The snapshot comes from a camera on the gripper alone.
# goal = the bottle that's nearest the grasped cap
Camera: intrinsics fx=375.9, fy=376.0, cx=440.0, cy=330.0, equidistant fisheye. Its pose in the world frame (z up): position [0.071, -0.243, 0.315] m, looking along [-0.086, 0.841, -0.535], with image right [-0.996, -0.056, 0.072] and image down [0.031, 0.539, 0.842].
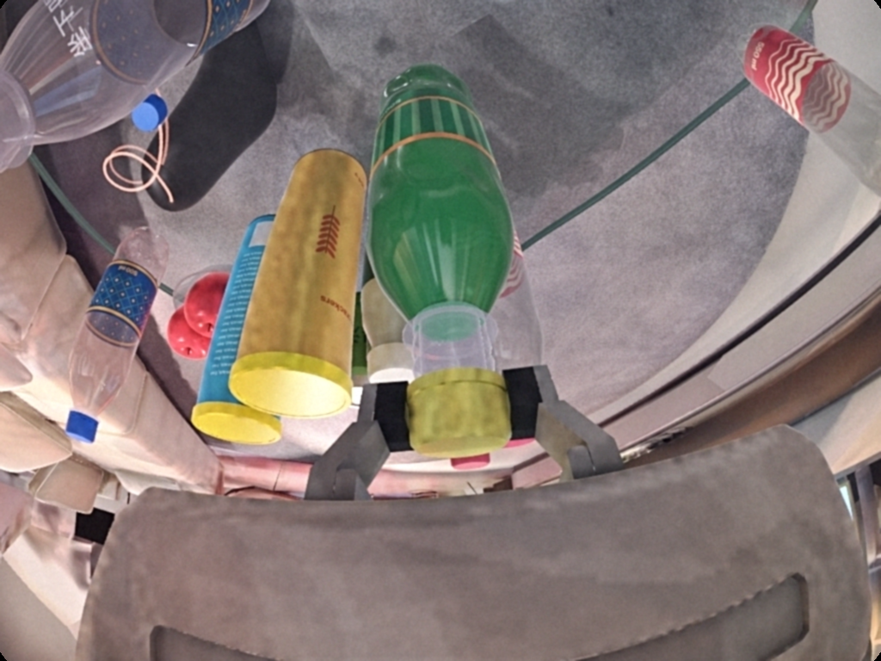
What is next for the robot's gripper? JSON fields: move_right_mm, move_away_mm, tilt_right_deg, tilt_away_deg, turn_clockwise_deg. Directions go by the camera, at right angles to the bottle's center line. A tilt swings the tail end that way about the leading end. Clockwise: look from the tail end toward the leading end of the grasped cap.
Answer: {"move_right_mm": -0.2, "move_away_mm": 1.5, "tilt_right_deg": 0, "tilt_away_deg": -1, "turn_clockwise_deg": 0}
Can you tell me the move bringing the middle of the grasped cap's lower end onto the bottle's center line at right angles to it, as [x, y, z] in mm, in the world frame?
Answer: [0.0, 1.5, 0.0]
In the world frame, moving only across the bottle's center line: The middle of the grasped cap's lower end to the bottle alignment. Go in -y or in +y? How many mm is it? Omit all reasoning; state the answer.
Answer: +y, 1.5 mm
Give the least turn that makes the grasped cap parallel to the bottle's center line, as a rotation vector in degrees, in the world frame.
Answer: [1, 0, 0]
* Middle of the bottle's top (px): [455, 382]
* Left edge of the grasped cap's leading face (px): [407, 392]
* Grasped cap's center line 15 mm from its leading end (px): [460, 434]
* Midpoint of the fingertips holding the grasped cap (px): [456, 385]
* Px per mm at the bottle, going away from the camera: 1.3
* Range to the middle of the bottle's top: 12.2 cm
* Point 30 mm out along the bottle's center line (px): [464, 474]
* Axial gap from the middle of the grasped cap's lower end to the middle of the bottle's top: 2.8 mm
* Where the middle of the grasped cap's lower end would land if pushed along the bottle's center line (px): [455, 380]
